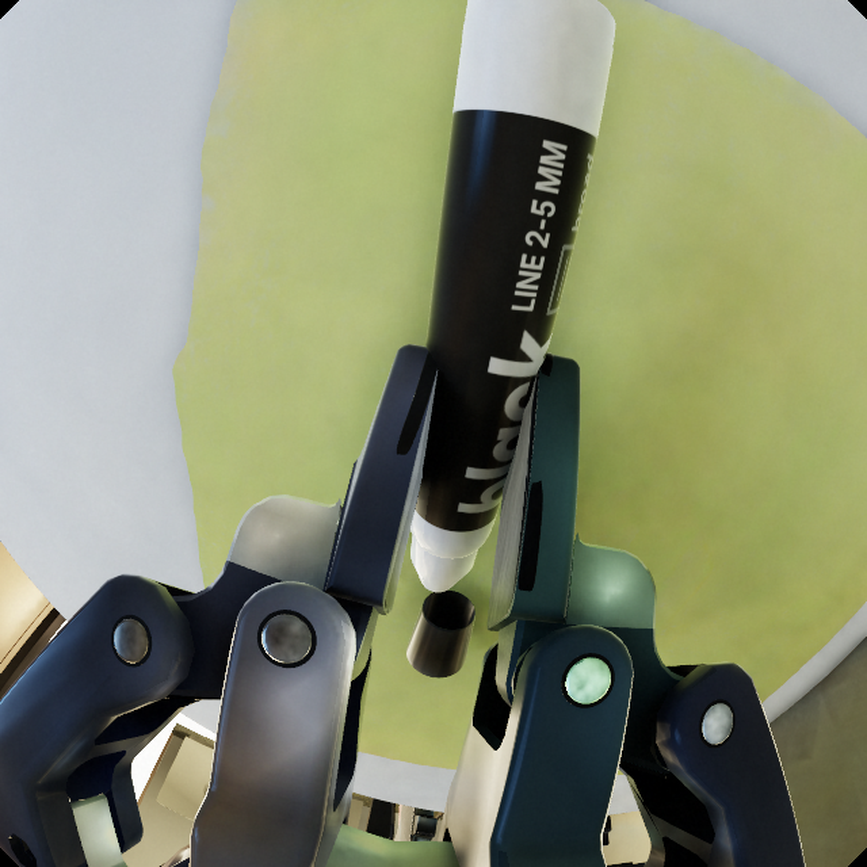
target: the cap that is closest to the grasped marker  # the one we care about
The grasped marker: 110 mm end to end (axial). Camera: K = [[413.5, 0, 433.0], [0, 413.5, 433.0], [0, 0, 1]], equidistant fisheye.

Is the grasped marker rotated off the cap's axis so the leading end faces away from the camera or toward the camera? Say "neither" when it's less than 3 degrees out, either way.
away
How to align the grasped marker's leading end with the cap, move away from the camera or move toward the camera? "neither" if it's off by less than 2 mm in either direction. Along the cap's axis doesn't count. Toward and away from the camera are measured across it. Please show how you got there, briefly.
Leading end at (437, 578), cap at (449, 609)
Gap along the axis ≈ 17.8 mm
Pushed straight in, it lands at (426, 622)
Its miss has a component of 17.3 px toward the camera
Scale that way ≈ 2.74 px/mm
Offset = 17.3 / 2.74 = 6.3 mm
=> away
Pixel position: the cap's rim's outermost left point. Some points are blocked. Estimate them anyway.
(423, 603)
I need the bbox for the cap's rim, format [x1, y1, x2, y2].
[423, 590, 474, 630]
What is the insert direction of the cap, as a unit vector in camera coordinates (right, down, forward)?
[-0.15, 0.88, 0.44]
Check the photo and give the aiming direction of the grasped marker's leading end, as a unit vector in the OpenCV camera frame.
[-0.12, 0.80, 0.59]
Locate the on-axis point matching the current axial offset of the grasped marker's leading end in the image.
(461, 566)
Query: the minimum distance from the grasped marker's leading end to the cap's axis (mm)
8.1
